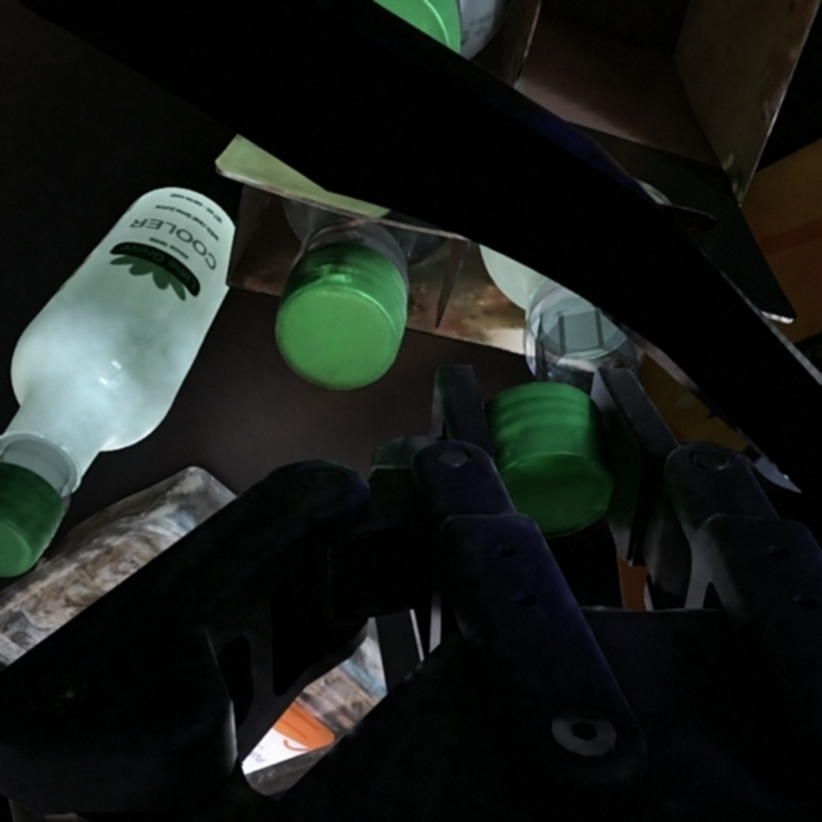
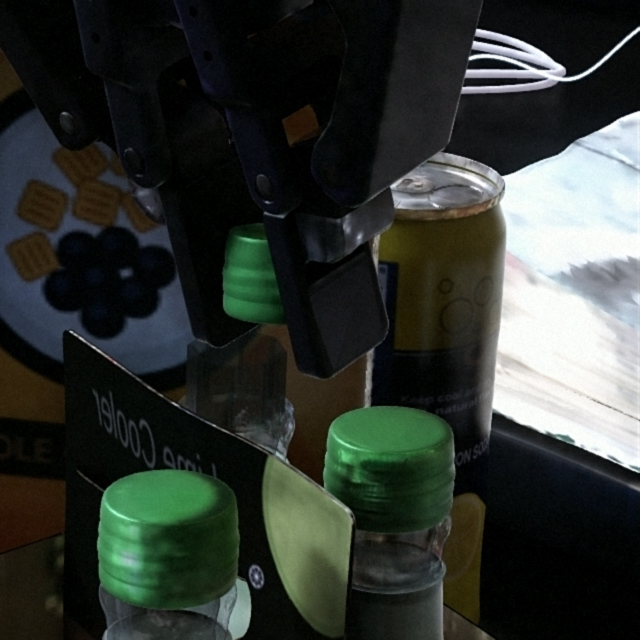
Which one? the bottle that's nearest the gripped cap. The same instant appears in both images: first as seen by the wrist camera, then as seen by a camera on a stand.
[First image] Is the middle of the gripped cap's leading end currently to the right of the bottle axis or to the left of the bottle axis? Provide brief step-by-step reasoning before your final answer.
Leading end at (535, 427), bottle at (589, 387)
Gap along the axis ≈ 10.2 mm
Pushed straight on, it lands at (534, 395)
Its miss has a component of 55.4 px to the left
Scale that way ≈ 5.12 px/mm
Offset = 55.4 / 5.12 = 10.8 mm
Answer: Left
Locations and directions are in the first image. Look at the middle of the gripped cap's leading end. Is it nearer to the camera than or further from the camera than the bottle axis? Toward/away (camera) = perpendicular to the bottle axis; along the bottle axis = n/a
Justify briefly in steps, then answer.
The first image: leading end at (535, 427), bottle at (589, 387)
The second image: leading end at (284, 314), bottle at (236, 348)
Let g be the gap along the axis, d the offset away from the first image's camera, and s the offset to the right in the first image
s ≈ -10.8 mm
In the first image it looks 6.5 mm out along the axis: 0.59 g + 0.81 d + 0.04 s = 6.5
In the second image it looks 7.3 mm out along the axis: 0.92 g + 0.33 d + 0.22 s = 7.3
Solving: g = 10.1 mm, d = 1.2 mm
Answer: Further
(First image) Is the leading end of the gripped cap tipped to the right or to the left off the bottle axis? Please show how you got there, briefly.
Leading end at (535, 427)
10 mm back along its center line: (542, 467)
If it were straight, that would be at (535, 461)
The difference has a component of 5.7 px to the right
At about 5.54 px/mm, that's 5.7 / 5.54 = 1.0 mm
Its tail end leans asin(1.0 / 10) = 6° that way, so its leading end points to the left
Answer: Left
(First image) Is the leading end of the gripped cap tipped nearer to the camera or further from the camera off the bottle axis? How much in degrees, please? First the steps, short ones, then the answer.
Leading end at (535, 427)
10 mm back along its center line: (542, 467)
If it were straight, that would be at (535, 461)
The difference has a component of 6.9 px further from the camera
At about 4.18 px/mm, that's 6.9 / 4.18 = 1.7 mm
Its tail end leans asin(1.7 / 10) = 10° that way, so its leading end points nearer to the camera
Answer: 10 degrees nearer
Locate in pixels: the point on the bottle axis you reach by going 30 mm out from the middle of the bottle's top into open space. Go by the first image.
(600, 490)
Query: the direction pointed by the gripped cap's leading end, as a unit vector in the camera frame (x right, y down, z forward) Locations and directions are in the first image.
[-0.03, -0.72, 0.70]
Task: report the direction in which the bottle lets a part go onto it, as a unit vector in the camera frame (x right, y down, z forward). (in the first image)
[0.10, -0.60, 0.79]
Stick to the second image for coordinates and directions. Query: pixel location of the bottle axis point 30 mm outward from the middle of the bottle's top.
(240, 215)
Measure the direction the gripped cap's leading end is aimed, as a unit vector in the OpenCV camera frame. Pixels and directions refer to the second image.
[-0.04, 0.98, 0.20]
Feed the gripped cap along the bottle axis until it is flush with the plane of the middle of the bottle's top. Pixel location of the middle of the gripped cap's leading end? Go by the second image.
(282, 358)
